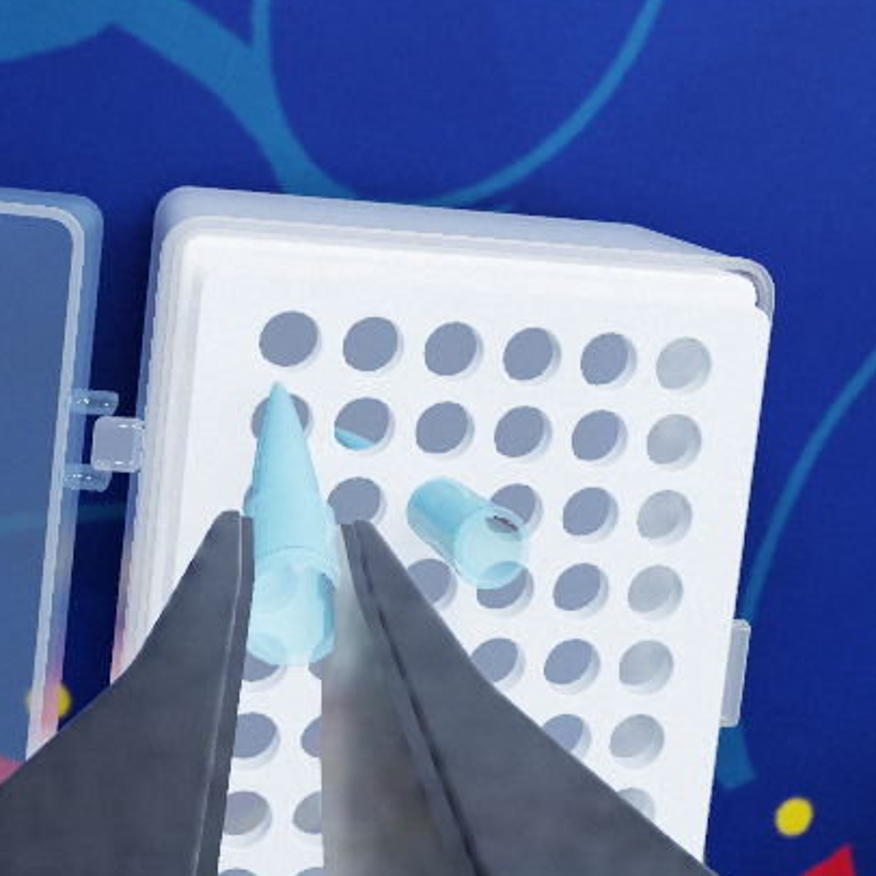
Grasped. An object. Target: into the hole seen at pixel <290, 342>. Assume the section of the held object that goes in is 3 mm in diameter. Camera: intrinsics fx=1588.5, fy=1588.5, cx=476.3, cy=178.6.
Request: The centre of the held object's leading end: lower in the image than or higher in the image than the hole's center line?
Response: Lower

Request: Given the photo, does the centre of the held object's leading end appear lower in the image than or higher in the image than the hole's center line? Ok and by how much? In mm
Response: Lower, 5.2 mm

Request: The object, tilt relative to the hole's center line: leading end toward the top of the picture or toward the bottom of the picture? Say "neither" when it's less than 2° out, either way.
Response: neither

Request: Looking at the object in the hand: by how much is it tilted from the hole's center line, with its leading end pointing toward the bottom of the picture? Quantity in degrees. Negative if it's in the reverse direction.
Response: -1

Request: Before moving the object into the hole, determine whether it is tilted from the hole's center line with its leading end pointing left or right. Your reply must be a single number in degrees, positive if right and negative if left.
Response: 6

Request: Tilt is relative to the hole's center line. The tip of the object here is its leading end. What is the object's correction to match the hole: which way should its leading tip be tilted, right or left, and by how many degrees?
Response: Left, 6 degrees

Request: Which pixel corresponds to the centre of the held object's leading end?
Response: (278, 386)

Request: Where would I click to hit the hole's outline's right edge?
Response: (321, 341)

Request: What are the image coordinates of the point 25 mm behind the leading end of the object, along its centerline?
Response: (281, 444)

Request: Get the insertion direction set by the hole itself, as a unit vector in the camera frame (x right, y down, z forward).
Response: [-0.24, -0.11, 0.97]

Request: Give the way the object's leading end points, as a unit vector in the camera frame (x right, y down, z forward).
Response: [-0.14, -0.12, 0.98]

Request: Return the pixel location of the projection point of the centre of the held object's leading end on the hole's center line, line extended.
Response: (291, 345)

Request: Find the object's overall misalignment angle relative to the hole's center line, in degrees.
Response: 6°
